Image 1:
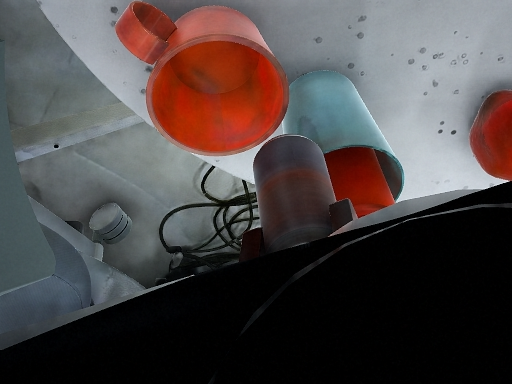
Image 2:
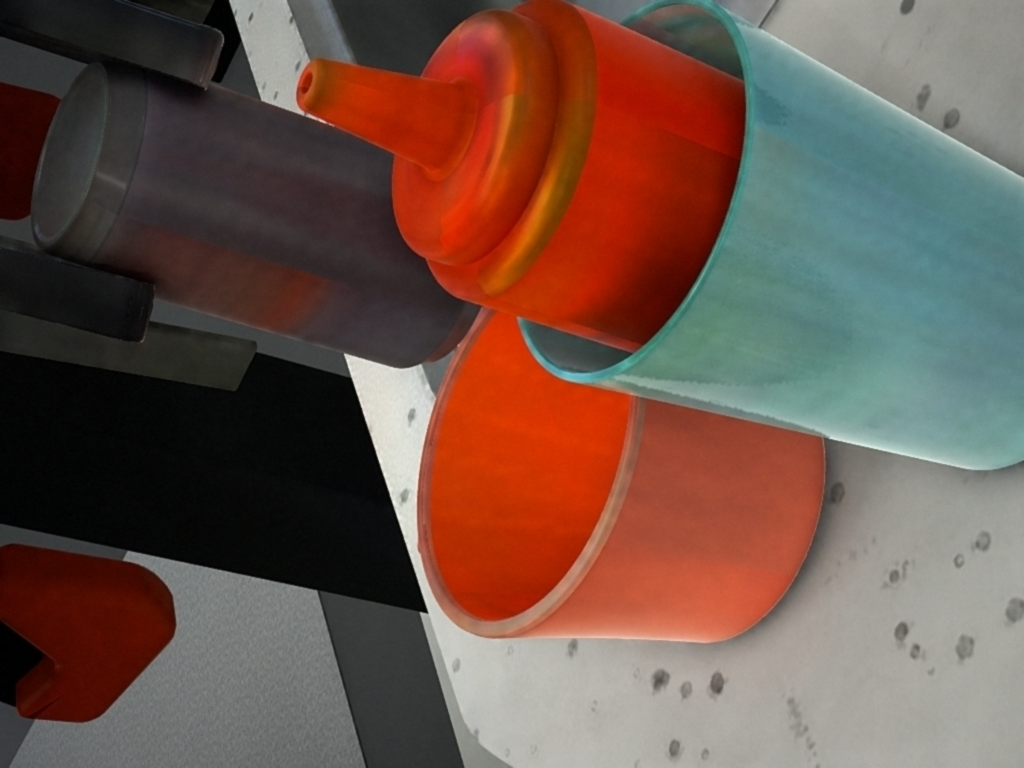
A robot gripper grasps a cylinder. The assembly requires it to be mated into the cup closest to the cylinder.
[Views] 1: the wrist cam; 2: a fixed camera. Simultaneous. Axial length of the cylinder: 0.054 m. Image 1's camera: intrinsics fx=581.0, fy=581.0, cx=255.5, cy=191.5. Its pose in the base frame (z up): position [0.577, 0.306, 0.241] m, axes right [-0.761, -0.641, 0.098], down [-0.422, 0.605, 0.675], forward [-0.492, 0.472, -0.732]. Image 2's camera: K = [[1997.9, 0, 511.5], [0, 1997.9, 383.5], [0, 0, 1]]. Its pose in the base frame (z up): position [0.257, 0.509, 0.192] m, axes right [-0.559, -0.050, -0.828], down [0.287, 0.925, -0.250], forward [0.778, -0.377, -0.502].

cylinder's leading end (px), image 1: (287, 158)
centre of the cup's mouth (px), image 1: (218, 101)
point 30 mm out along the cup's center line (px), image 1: (222, 146)
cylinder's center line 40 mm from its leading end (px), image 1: (303, 234)
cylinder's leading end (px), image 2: (447, 276)
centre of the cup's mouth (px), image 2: (518, 440)
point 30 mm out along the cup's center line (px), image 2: (341, 390)
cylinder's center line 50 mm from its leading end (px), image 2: (96, 163)
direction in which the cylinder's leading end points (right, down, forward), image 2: [0.83, 0.24, 0.50]
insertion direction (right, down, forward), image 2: [0.83, 0.25, 0.50]
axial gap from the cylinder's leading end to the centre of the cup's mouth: 29 mm
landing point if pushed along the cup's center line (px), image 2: (619, 332)
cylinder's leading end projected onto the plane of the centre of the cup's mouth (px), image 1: (277, 115)
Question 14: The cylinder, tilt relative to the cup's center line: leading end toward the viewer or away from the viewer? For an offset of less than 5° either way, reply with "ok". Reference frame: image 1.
ok
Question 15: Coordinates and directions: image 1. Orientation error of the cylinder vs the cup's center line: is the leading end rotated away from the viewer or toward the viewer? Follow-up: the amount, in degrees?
0°
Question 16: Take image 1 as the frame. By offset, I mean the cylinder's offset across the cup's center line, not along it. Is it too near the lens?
No
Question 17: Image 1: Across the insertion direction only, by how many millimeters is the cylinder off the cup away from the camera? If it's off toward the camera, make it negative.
+12 mm
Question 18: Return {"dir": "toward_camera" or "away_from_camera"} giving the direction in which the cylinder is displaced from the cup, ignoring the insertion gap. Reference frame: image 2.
{"dir": "toward_camera"}
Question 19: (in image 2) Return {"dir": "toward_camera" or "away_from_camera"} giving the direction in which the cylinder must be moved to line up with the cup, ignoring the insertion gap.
{"dir": "away_from_camera"}
